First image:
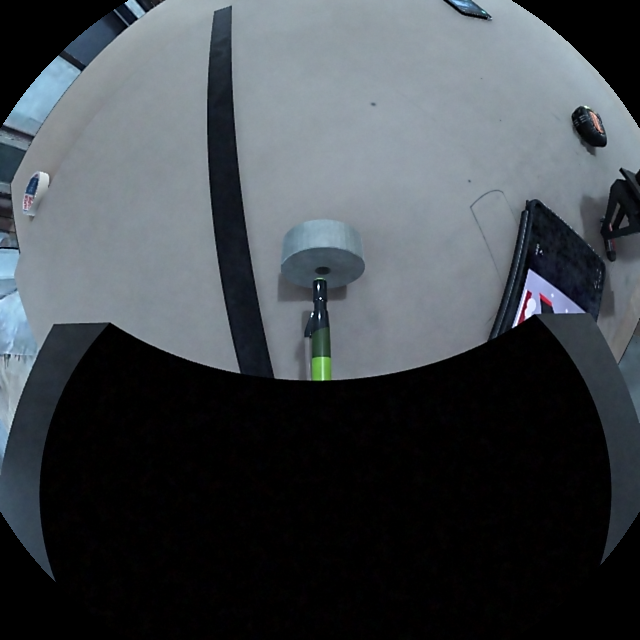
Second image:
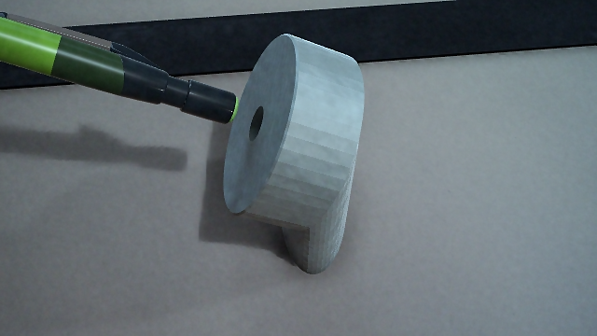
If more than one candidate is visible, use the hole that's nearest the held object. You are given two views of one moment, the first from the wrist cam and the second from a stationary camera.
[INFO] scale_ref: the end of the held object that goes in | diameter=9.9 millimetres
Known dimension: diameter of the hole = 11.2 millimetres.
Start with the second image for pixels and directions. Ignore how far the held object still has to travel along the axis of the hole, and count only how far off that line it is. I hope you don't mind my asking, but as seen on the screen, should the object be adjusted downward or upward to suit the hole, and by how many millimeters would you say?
Downward, 1.9 mm
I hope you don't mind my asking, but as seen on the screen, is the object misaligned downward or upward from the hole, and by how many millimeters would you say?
Upward, 1.9 mm
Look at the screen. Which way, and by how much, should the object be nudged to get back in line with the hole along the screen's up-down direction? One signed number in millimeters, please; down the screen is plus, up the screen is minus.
+1.9 mm
